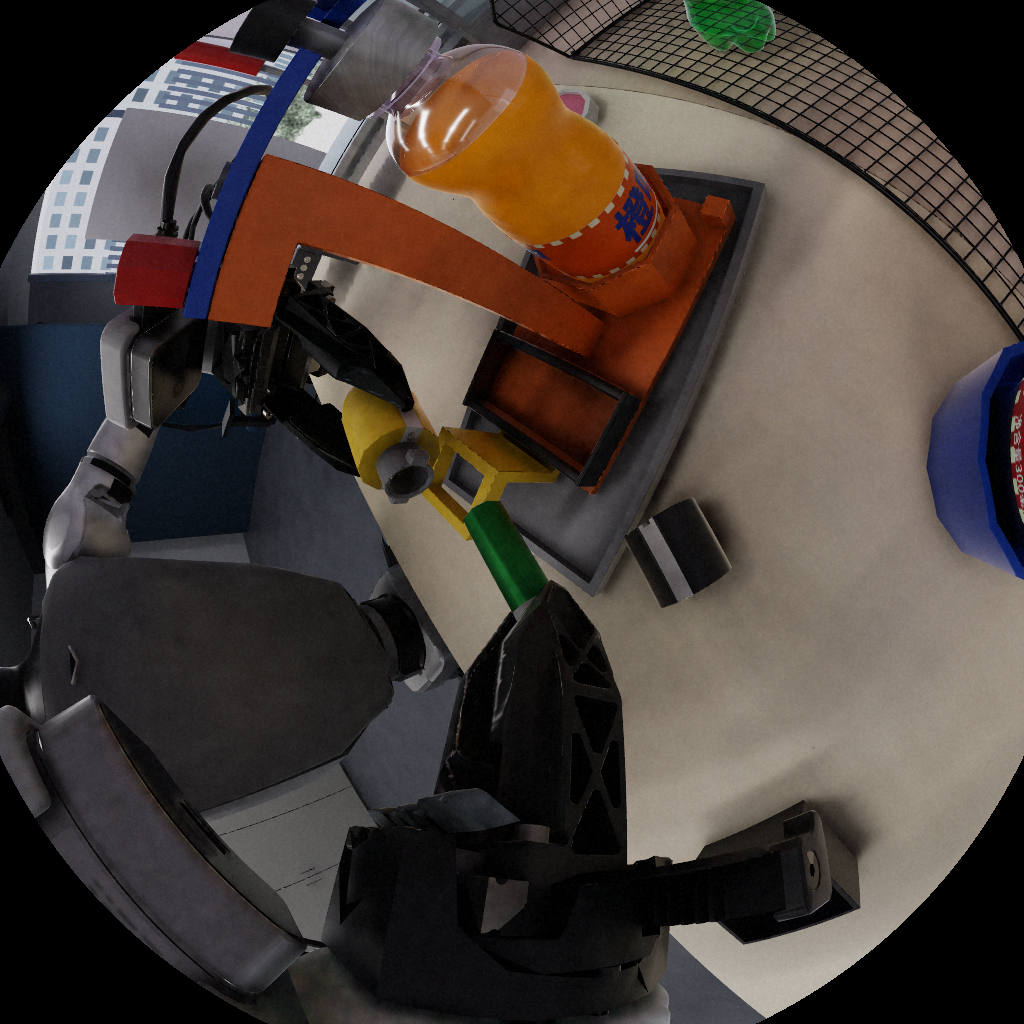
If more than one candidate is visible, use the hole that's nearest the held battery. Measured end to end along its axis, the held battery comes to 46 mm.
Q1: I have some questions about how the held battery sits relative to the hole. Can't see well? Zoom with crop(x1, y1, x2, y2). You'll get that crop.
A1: crop(300, 390, 580, 670)
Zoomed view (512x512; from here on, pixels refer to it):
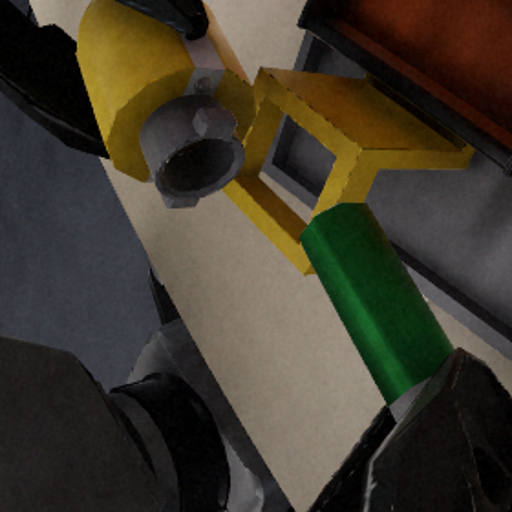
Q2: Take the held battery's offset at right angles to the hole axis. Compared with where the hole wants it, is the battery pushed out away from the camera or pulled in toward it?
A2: Pulled in
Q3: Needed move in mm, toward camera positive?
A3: -1.7 mm
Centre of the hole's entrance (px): (200,169)
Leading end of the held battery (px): (333,224)
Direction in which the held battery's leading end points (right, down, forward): [-0.46, -0.76, 0.45]
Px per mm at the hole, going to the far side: 2.9
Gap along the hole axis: 26.8 mm
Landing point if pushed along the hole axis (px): (277,124)
